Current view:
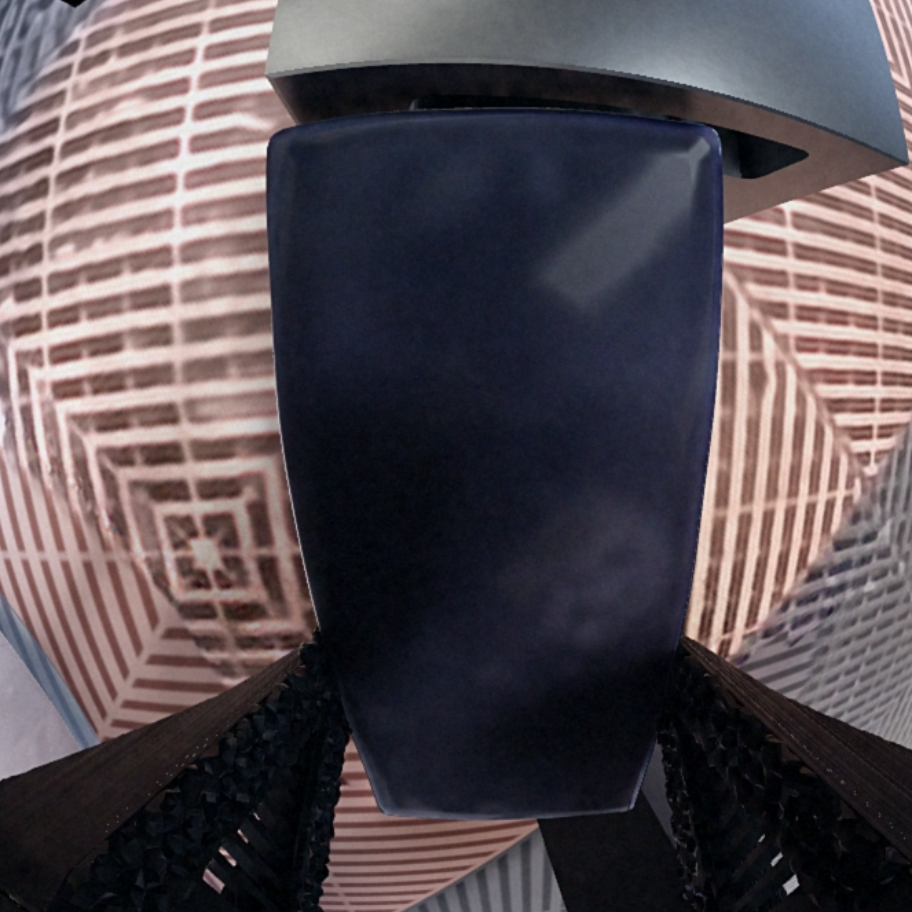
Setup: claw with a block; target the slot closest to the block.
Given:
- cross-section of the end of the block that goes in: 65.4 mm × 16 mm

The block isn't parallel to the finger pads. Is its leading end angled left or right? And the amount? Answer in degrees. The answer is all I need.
Left, 0.7 deg
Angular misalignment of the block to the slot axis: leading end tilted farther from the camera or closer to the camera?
Closer
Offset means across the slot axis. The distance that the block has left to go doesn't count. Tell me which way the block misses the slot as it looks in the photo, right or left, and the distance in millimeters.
Left, 20.2 millimeters
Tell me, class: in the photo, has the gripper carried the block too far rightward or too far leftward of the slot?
It has carried it too far leftward.
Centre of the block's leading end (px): (491, 116)
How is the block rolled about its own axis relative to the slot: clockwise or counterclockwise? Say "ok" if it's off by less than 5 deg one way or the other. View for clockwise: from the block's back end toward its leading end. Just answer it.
Counterclockwise
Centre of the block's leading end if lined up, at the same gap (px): (621, 149)
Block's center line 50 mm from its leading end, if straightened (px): (497, 452)
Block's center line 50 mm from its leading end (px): (494, 443)
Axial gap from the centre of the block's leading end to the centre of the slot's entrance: 2.8 mm
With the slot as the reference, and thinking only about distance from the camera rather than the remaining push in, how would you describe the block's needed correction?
Further from the camera
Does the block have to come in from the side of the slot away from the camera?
No
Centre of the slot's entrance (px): (620, 135)
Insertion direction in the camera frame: [-0.02, -0.98, -0.22]
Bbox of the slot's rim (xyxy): [407, 95, 816, 181]
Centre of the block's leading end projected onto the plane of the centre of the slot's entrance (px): (491, 101)
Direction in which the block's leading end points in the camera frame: [-0.01, -0.95, -0.32]
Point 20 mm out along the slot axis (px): (625, 242)
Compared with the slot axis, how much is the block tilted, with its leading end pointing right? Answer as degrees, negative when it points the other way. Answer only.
+1.2
